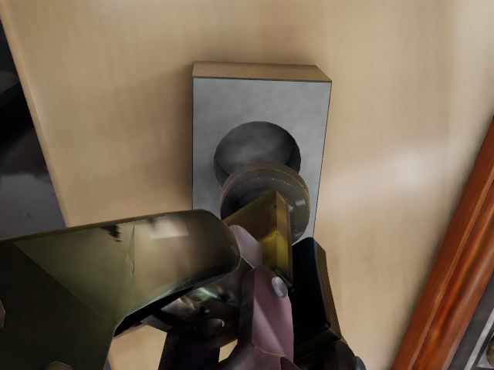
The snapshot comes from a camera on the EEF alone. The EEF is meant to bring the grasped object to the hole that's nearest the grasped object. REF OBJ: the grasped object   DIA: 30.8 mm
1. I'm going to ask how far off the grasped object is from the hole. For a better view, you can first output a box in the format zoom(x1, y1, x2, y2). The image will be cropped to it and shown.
zoom(120, 90, 350, 320)
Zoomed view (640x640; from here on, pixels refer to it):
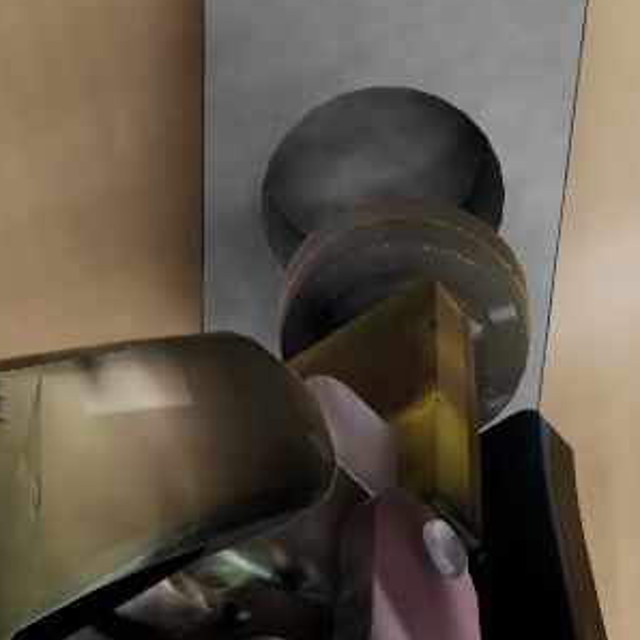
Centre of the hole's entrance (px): (383, 204)
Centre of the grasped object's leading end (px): (404, 309)
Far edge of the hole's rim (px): (407, 310)
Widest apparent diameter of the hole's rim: 245 px
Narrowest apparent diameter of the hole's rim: 226 px
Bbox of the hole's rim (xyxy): [261, 86, 505, 313]
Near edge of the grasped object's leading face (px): (378, 198)
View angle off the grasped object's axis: 30°
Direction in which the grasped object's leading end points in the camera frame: [0.03, -0.47, 0.88]
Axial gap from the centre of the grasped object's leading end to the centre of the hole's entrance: 16.6 mm
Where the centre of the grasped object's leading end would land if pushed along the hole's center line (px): (391, 255)
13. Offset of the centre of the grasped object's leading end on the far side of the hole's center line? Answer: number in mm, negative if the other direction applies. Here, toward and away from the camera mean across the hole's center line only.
7.6
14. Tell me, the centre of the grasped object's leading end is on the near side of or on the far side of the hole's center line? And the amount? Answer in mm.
Far side, 7.6 mm
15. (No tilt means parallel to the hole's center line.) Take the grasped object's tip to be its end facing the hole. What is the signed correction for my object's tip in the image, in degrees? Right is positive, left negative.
-6°
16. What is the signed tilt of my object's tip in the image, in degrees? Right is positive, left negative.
6°
